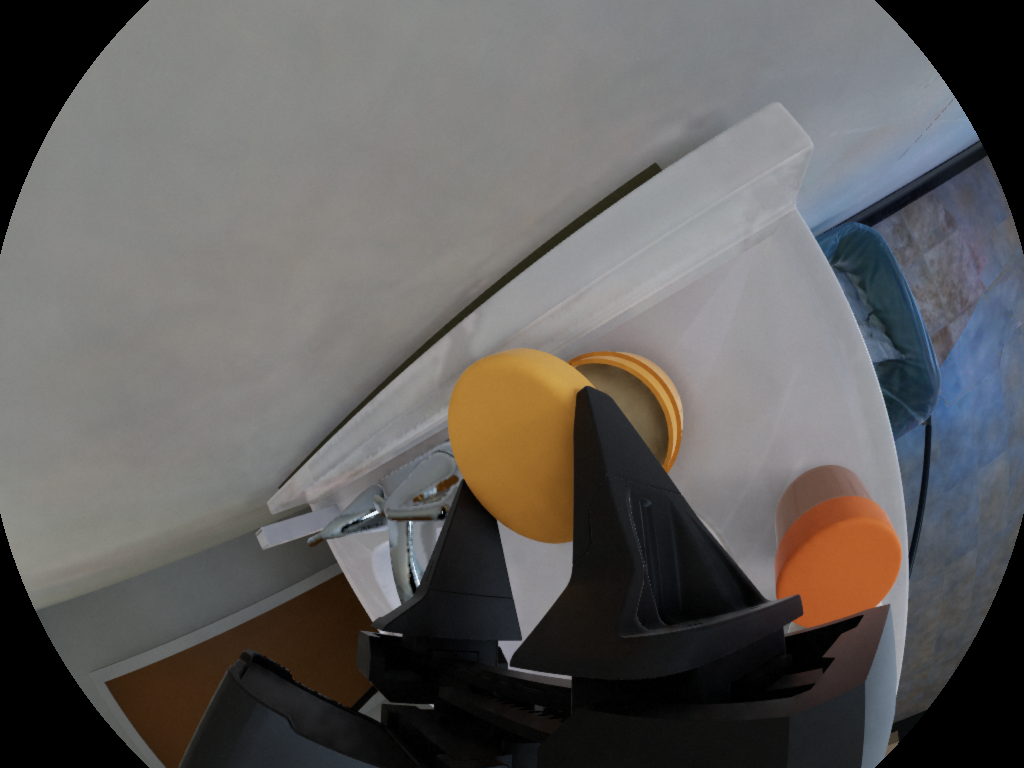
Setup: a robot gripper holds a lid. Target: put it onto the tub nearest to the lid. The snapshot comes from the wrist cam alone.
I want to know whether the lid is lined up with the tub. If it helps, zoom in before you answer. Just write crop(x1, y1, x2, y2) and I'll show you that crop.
crop(360, 290, 720, 650)
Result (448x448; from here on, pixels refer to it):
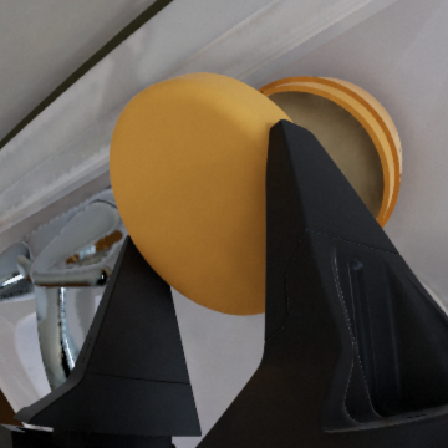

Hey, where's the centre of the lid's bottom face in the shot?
[218, 193]

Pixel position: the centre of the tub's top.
[295, 180]

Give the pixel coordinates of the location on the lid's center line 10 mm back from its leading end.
[196, 207]

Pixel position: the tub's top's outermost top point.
[301, 84]

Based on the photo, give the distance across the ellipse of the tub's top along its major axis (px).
189

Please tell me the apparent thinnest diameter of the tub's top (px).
169

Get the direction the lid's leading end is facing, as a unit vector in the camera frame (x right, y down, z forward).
[0.65, -0.28, 0.71]

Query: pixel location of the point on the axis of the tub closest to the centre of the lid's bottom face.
[254, 215]

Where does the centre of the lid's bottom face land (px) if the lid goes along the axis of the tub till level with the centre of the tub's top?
[265, 163]

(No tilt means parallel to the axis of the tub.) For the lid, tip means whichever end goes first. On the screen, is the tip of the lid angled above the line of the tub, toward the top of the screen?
Yes

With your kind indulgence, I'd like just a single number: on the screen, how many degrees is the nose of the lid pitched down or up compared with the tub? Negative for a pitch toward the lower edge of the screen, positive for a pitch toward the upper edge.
+7°

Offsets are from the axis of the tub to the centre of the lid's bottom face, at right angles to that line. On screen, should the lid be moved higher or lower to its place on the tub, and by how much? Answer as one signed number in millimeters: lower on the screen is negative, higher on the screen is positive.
-4.2 mm

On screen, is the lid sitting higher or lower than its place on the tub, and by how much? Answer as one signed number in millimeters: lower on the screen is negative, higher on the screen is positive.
+4.2 mm

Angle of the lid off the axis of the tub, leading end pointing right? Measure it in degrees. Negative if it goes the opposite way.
7
